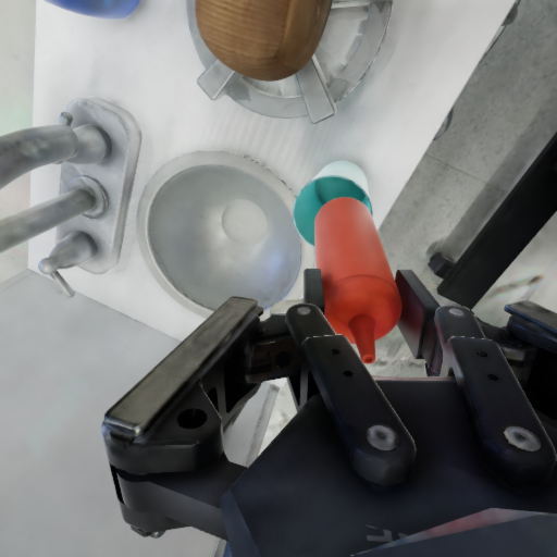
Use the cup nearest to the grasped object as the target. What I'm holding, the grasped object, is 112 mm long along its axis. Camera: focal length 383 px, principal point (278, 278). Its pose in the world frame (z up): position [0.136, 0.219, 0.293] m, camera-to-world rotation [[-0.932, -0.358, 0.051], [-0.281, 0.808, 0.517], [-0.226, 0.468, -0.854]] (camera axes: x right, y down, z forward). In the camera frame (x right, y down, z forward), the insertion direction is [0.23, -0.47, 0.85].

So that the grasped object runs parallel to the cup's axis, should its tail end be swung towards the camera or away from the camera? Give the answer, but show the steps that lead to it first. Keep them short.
Leading end at (342, 223)
50 mm back along its center line: (351, 267)
If it were straight, that would be at (334, 258)
The difference has a component of 4.8 px away from the camera
At about 1.84 px/mm, that's 4.8 / 1.84 = 2.6 mm
Its tail end leans asin(2.6 / 50) = 3° that way, so its leading end points towards the camera
Final answer: towards
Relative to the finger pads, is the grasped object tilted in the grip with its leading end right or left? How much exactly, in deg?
right, 1°
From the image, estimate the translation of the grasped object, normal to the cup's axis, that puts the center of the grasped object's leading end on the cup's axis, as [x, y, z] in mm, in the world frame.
[7.9, -0.2, 0.0]
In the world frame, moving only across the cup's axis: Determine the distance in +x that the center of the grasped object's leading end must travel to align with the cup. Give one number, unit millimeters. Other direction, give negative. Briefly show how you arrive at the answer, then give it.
Move right ≈ -7.8 mm, along [-0.99, -0.10, 0.00]
Move away from the camera ≈ -1.1 mm, along [-0.10, 0.99, 0.00]
x: -7.8 × -0.99 + -1.1 × -0.1 = 7.8 mm
Final answer: +7.8
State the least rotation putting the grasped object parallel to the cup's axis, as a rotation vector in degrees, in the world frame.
[2, 11, 0]
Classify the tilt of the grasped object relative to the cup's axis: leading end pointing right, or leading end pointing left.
left
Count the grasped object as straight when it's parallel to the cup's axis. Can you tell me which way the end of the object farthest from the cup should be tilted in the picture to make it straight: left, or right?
Left
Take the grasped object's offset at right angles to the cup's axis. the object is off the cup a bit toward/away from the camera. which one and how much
away, 1.1 mm
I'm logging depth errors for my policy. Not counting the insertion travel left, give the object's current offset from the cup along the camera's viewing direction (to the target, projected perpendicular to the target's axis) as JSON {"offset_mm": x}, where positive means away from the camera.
{"offset_mm": 1.1}
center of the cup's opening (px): (331, 215)
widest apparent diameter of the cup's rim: 77 px
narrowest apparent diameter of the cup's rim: 73 px
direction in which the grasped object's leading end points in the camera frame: [0.06, -0.55, 0.83]
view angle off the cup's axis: 20°
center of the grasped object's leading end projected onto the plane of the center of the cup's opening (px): (343, 220)
